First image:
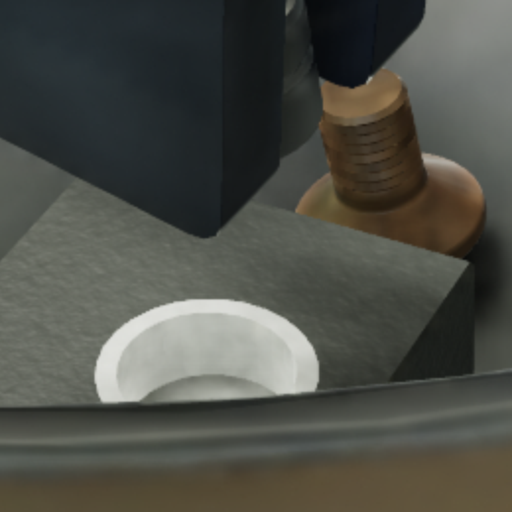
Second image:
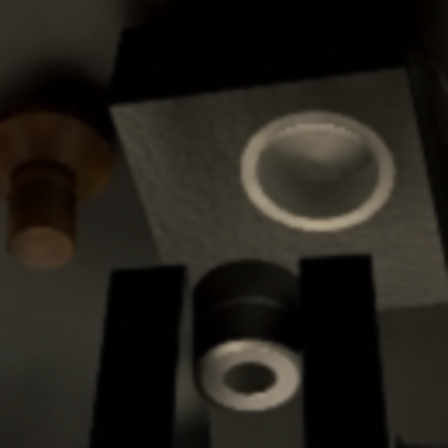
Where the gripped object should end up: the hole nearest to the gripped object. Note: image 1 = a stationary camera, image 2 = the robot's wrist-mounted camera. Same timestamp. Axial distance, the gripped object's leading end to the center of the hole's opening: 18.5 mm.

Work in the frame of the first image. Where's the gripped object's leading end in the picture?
(240, 122)
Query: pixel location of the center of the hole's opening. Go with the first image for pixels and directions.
(205, 371)
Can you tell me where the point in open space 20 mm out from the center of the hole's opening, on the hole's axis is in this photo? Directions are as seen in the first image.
(187, 145)
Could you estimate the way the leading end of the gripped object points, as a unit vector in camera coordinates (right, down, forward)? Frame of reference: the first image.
[0.28, 0.80, 0.53]
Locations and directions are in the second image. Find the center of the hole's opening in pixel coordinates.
(317, 172)
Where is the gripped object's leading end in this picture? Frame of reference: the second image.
(249, 297)
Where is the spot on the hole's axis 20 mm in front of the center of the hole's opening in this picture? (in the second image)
(306, 309)
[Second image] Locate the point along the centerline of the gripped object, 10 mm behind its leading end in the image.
(250, 378)
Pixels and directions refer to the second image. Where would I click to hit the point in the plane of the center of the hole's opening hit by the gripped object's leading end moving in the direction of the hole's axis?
(263, 172)
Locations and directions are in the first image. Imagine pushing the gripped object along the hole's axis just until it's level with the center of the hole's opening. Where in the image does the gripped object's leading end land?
(253, 328)
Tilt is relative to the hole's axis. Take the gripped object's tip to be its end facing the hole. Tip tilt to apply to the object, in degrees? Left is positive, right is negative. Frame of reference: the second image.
-5.0°
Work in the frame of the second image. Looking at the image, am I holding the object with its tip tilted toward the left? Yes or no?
Yes
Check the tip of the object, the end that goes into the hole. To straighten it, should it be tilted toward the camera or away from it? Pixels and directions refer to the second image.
Away from it
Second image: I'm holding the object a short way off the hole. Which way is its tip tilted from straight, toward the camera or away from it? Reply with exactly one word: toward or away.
toward
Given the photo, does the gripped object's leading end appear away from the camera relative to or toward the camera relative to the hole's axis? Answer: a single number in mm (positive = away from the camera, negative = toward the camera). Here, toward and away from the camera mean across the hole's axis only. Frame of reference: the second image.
1
